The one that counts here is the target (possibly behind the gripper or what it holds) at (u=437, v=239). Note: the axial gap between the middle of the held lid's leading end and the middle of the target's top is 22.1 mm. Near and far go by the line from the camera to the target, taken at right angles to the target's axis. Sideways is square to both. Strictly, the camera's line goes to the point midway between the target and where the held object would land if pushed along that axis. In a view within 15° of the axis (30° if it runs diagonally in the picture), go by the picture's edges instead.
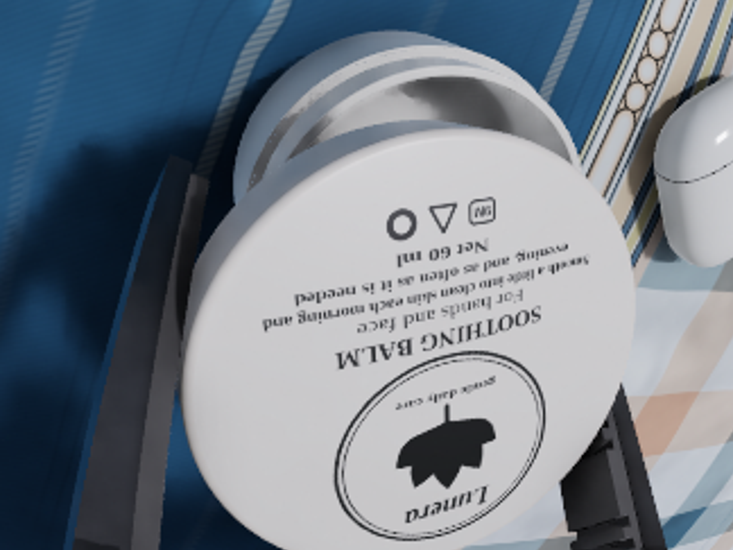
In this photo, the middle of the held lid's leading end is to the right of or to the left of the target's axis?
left
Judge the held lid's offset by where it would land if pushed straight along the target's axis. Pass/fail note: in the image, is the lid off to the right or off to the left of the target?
Off to the left
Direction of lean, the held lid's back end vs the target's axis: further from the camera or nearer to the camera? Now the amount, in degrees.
nearer, 6 degrees
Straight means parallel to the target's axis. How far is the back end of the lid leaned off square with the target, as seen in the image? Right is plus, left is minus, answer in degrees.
9°
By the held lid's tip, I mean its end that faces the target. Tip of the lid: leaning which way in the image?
Left
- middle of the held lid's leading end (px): (409, 347)
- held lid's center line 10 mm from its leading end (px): (439, 375)
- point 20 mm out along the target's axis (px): (484, 292)
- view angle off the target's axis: 34 degrees
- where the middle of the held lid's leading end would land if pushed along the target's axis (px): (368, 278)
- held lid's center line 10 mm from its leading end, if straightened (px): (434, 386)
